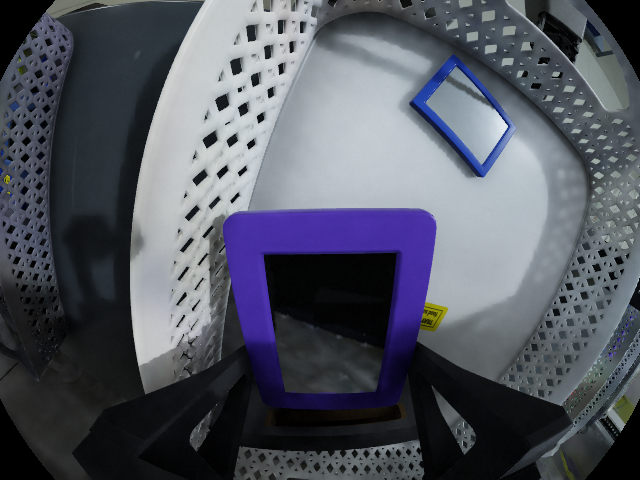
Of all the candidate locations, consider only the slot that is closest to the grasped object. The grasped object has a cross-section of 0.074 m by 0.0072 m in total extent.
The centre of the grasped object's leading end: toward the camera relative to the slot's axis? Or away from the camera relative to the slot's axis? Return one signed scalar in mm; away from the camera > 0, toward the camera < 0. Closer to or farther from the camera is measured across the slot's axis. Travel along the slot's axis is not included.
-1.7

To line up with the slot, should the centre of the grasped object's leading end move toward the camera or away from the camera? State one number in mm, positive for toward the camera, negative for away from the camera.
-1.7

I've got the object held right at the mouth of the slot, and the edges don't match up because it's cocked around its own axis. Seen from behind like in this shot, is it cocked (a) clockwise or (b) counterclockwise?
a

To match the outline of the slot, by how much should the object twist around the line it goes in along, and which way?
Anticlockwise, 2°.

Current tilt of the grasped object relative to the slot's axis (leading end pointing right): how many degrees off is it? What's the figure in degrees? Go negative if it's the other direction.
-1

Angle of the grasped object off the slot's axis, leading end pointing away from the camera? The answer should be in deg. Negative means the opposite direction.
1
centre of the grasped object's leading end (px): (330, 405)
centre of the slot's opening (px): (336, 418)
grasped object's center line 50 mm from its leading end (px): (330, 341)
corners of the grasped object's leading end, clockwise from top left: (268, 397), (392, 396), (394, 406), (266, 407)
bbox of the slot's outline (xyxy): [270, 403, 402, 425]
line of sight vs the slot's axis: 31 deg
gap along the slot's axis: 17.3 mm
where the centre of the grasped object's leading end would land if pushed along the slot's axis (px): (331, 420)
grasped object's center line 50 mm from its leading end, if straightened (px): (328, 340)
